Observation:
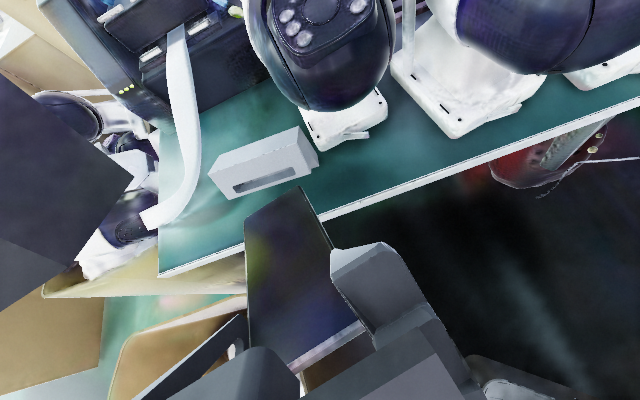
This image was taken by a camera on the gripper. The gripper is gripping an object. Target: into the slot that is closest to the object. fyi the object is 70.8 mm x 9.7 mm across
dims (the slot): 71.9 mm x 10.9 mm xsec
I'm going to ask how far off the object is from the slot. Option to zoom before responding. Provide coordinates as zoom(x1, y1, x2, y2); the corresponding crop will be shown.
zoom(10, 60, 350, 400)
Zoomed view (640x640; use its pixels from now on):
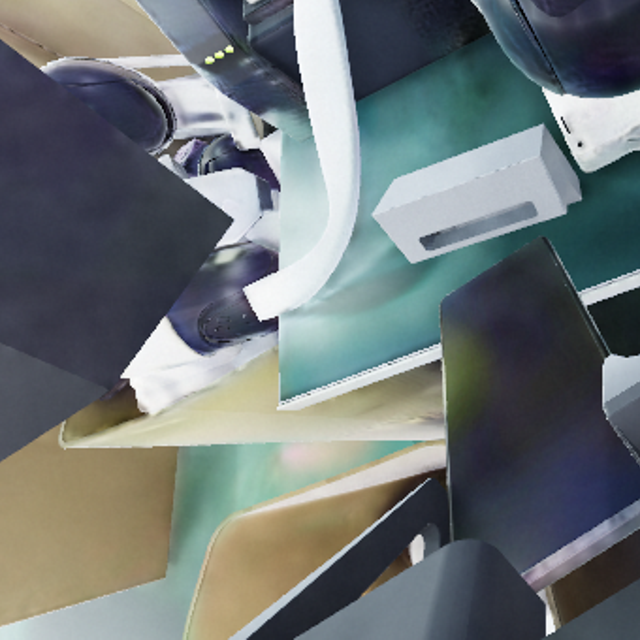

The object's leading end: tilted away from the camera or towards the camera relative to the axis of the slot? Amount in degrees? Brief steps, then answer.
Leading end at (495, 271)
50 mm back along its center line: (509, 324)
If it were straight, that would be at (481, 340)
The difference has a component of 16.7 px towards the camera
At about 1.41 px/mm, that's 16.7 / 1.41 = 11.8 mm
Its tail end leans asin(11.8 / 50) = 14° that way, so its leading end points away from the camera
Final answer: Away, 14°

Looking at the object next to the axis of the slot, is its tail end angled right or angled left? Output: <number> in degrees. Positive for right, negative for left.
12

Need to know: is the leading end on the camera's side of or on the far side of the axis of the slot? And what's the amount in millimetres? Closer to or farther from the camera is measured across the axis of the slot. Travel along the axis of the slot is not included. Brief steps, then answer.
Leading end at (495, 271), slot at (477, 227)
Gap along the axis ≈ 16.1 mm
Pushed straight in, it lands at (498, 253)
Its miss has a component of 20.7 px away from the camera
Scale that way ≈ 1.36 px/mm
Offset = 20.7 / 1.36 = 15.2 mm
Final answer: Far side, 15.2 mm

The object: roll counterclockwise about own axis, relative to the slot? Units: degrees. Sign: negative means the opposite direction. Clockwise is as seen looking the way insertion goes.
6

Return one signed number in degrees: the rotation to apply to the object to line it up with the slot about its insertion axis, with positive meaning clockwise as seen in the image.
6
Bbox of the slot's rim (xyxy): [416, 199, 539, 252]
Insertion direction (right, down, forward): [-0.03, -0.64, 0.77]
